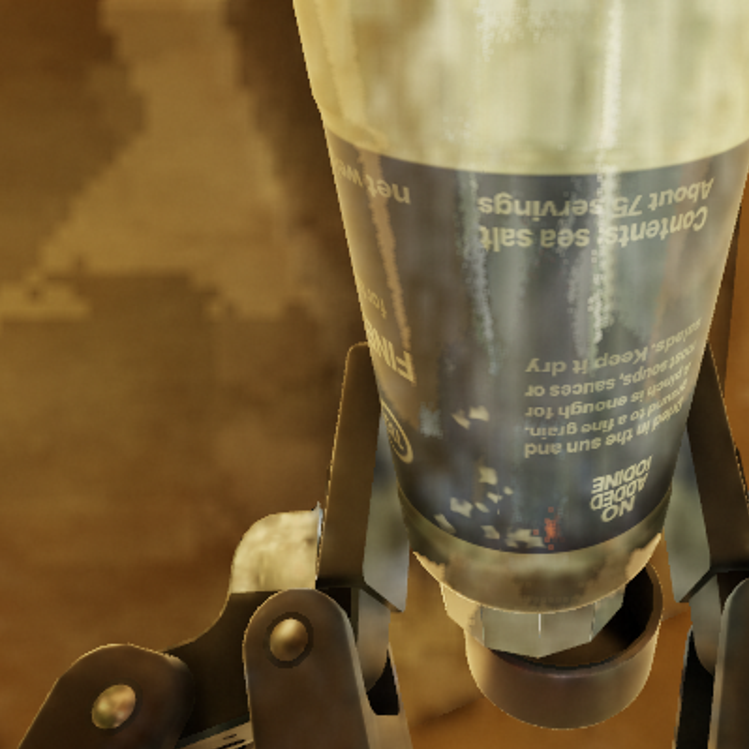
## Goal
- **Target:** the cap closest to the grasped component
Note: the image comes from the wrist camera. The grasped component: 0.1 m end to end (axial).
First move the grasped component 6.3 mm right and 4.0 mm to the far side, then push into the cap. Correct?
Not yet. Swing the grasped component's tail end 8° to the far side, pivoting on its leading end. Then make that move, and slide it straight in.
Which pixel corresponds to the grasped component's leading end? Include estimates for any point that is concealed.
[532, 568]
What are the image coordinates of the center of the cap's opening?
[562, 586]
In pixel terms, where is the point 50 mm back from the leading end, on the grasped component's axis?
[534, 364]
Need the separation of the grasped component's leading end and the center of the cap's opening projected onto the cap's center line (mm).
9.6 mm
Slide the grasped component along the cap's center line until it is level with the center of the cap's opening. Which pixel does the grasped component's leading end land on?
[532, 600]
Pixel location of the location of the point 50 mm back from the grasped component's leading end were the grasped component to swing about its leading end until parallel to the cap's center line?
[533, 340]
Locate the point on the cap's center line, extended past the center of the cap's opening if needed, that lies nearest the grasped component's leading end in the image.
[563, 554]
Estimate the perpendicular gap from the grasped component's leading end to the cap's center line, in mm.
7.5 mm
